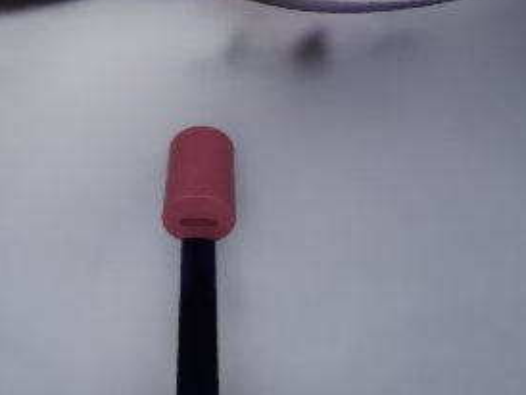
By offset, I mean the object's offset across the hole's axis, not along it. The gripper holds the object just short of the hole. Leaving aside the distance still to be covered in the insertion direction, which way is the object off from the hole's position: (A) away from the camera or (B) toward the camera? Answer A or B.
A
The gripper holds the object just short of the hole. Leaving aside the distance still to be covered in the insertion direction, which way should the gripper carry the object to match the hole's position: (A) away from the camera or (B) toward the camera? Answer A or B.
B
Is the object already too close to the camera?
No
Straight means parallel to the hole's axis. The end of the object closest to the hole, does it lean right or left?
It leans left.
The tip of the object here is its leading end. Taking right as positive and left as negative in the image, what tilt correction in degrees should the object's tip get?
2°
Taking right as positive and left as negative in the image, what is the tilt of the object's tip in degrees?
-2°
